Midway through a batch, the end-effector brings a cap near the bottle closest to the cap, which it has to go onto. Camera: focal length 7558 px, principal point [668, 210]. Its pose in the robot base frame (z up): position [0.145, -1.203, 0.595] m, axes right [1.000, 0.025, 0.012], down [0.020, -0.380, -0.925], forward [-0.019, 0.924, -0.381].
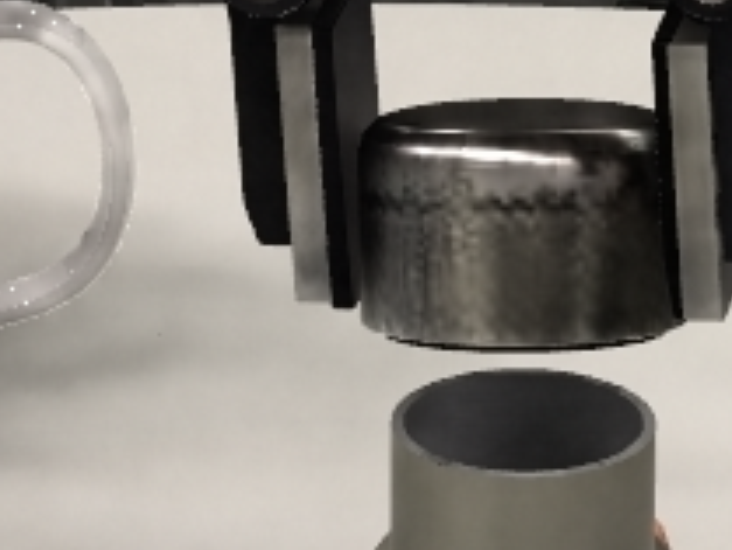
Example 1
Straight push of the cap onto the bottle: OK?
No. Tilt the cap's top 15 deg toward the camera, pivoting on its bottom. Then slide it straight on.

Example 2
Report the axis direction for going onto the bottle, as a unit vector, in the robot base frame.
[0.00, 0.00, -1.00]

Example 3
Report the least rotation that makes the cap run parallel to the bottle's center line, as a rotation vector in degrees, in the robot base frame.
[15, 1, 0]

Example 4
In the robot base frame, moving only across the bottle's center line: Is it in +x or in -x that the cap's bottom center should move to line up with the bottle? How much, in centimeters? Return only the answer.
0.0 cm

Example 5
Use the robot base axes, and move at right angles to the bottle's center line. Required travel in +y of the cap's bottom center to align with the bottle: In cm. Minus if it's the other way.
0.0
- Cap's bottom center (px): [524, 331]
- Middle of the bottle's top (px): [523, 421]
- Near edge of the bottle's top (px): [523, 476]
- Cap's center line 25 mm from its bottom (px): [522, 124]
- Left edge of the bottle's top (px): [388, 420]
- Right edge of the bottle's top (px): [657, 421]
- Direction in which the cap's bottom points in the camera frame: [0.01, 0.99, 0.13]
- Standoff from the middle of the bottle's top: 1.2 cm
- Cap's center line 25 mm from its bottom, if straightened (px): [525, 137]
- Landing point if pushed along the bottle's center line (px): [524, 421]
